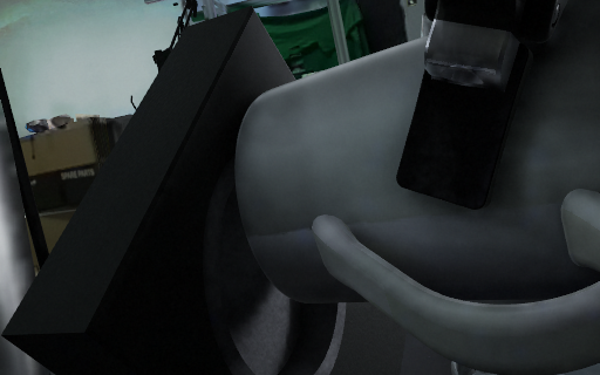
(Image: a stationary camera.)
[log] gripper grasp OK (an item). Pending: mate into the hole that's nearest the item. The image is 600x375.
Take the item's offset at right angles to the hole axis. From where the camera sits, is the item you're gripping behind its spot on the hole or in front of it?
Behind
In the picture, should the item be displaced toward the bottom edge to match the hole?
Yes
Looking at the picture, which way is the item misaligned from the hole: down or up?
Up
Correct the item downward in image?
Yes
